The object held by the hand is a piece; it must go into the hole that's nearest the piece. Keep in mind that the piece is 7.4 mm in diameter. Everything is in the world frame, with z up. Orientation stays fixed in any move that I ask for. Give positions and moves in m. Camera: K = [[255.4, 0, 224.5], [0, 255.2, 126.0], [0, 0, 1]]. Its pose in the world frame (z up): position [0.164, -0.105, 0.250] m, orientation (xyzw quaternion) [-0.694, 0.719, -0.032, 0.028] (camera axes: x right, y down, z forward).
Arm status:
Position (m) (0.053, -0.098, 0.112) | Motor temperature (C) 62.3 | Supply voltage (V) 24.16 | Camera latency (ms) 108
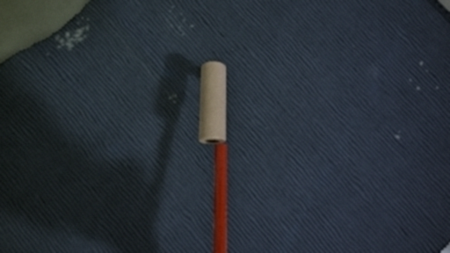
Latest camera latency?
108 ms
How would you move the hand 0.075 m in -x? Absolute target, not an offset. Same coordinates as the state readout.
(-0.022, -0.098, 0.112)
